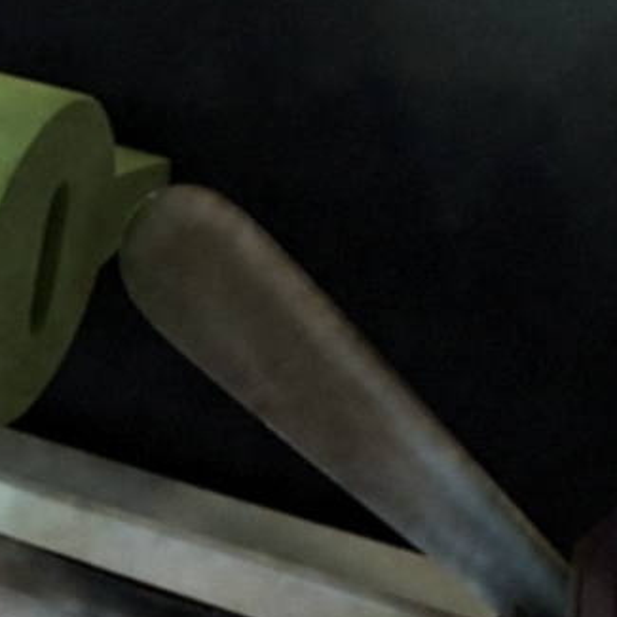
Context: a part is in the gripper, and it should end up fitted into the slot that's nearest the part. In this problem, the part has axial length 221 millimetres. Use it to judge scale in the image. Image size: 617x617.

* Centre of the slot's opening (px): (49, 261)
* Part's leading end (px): (134, 208)
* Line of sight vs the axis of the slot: 70 degrees
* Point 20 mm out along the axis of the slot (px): (188, 303)
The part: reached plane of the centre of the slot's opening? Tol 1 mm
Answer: No
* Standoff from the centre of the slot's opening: 8 mm
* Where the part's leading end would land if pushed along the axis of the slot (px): (80, 193)
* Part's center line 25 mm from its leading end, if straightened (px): (309, 257)
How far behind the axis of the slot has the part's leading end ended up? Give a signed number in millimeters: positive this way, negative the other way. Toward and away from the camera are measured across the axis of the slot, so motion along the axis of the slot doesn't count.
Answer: 4
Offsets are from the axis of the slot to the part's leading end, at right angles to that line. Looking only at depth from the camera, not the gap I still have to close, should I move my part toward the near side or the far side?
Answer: Toward the near side.
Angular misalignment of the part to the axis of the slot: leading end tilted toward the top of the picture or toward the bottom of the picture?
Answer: Up
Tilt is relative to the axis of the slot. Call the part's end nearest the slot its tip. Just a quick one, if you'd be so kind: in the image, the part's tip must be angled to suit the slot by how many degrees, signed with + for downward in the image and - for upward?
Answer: +27°
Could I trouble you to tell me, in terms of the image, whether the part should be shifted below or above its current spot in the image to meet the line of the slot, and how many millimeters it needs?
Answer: Below, 10 mm
